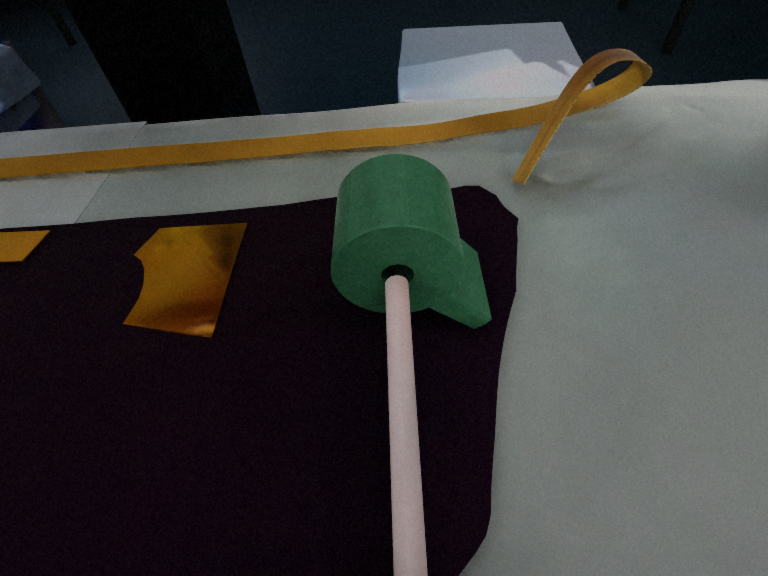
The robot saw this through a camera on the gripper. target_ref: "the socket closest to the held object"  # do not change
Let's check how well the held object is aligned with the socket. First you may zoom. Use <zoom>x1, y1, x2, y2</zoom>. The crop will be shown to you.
<zoom>330, 230, 440, 340</zoom>
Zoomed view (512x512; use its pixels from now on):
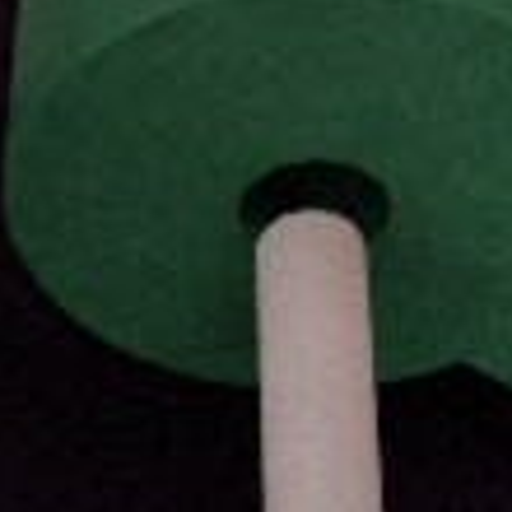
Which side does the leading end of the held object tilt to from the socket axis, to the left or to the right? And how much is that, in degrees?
0°
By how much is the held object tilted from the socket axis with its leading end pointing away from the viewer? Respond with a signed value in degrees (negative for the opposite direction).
-7
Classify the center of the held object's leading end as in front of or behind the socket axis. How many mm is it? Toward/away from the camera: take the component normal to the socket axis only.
Behind, 0.1 mm
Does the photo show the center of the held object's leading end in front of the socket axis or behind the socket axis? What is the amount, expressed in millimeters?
Behind, 0.1 mm
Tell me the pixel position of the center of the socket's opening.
(315, 211)
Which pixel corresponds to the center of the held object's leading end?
(310, 235)
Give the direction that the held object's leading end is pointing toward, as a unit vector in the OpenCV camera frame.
[-0.02, -0.84, 0.54]
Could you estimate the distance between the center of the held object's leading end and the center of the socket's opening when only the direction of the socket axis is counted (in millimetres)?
2.3 mm
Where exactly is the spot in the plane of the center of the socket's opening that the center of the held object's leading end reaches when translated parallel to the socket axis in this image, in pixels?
(309, 213)
